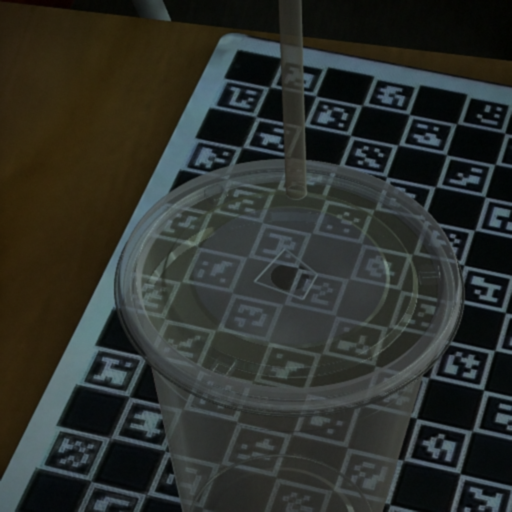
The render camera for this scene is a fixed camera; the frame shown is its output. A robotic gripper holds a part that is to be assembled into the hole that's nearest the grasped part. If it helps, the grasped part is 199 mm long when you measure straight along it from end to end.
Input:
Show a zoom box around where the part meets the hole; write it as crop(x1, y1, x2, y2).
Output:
crop(130, 50, 400, 320)
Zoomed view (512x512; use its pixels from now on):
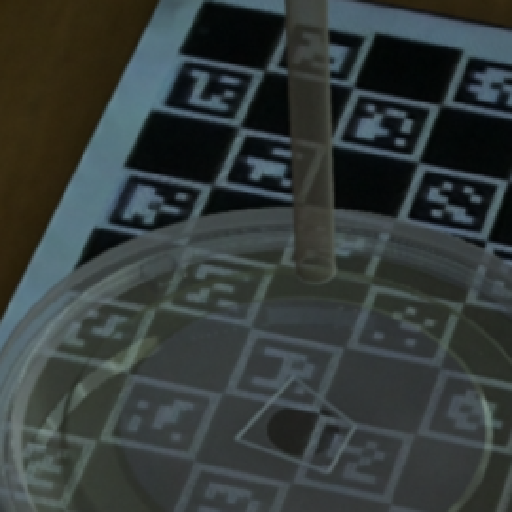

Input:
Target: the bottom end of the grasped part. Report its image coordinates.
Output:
[315, 270]

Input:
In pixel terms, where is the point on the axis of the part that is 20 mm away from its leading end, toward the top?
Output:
[312, 171]

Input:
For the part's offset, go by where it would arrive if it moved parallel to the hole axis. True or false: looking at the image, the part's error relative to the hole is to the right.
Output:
True

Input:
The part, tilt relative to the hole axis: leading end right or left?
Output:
right

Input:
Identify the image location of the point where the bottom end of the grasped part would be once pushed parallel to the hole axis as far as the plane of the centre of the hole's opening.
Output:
[306, 420]

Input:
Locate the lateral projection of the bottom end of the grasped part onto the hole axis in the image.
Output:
[302, 272]

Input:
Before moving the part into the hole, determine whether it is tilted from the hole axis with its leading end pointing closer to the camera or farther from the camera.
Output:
farther

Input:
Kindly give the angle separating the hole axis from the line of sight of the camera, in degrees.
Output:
44

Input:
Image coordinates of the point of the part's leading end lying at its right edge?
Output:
[336, 270]

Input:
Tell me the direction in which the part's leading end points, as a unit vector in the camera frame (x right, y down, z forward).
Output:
[0.04, 0.68, 0.73]

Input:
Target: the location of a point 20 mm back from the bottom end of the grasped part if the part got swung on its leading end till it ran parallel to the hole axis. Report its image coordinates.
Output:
[321, 168]
